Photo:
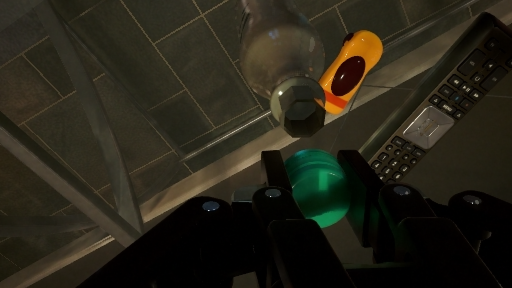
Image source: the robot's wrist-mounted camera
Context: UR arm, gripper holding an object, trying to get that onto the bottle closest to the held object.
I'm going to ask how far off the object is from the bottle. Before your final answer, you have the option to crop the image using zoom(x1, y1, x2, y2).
zoom(240, 90, 400, 250)
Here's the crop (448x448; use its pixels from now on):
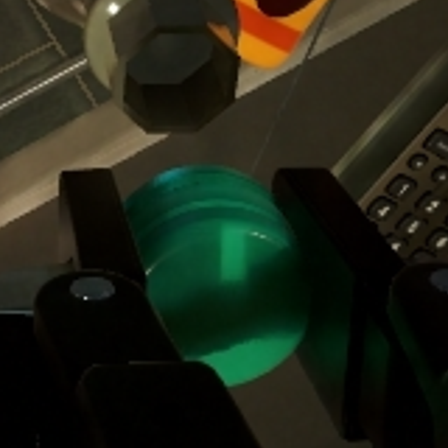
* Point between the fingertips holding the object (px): [189, 227]

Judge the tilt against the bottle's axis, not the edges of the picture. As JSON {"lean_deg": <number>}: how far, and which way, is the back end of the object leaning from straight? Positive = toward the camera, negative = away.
{"lean_deg": 8}

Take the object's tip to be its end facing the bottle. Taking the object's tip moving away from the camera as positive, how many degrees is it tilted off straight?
8°
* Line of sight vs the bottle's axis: 32°
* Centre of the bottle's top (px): [177, 81]
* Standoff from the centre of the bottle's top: 29.6 mm
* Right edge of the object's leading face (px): [285, 217]
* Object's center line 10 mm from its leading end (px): [208, 283]
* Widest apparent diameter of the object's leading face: 186 px
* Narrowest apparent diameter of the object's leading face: 156 px
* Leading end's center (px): [195, 245]
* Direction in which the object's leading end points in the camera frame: [-0.05, -0.44, 0.90]

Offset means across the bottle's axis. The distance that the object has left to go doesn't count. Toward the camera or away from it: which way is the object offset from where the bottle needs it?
Away

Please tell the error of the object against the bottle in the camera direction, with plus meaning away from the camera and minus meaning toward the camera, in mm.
+8.2 mm
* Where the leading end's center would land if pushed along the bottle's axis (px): [162, 131]
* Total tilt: 8°
